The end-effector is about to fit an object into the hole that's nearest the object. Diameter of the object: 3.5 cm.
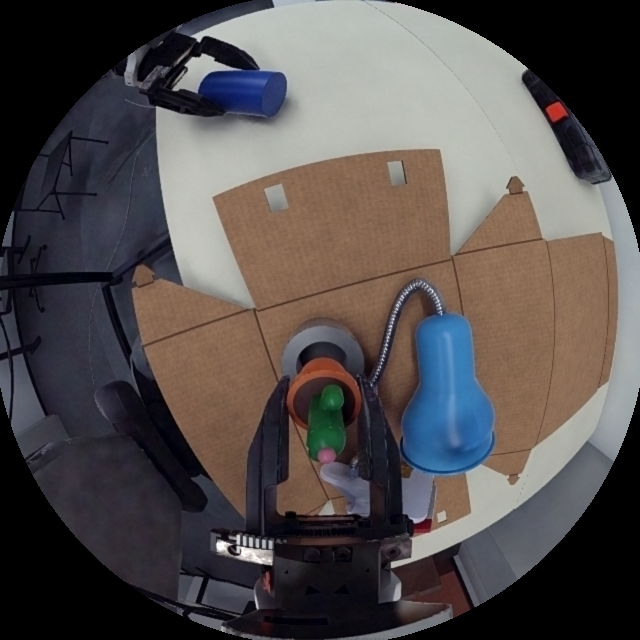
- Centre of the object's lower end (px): x=323, y=379
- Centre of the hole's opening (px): x=322, y=367
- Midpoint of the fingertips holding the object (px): x=323, y=378
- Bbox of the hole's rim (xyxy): [296, 341, 349, 390]
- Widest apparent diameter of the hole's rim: 53 px
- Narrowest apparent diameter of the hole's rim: 49 px
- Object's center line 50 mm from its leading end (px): x=325, y=432
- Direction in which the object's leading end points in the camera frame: [-0.01, -0.17, 0.99]
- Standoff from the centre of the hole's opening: 23.8 mm
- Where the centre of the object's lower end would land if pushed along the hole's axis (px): x=322, y=365
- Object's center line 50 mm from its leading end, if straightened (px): x=325, y=431

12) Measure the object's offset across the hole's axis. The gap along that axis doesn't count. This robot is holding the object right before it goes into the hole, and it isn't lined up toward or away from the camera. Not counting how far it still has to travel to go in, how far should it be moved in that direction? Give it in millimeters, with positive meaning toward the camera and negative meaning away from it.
-1.6 mm

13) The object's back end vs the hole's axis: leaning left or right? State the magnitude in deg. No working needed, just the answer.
0°
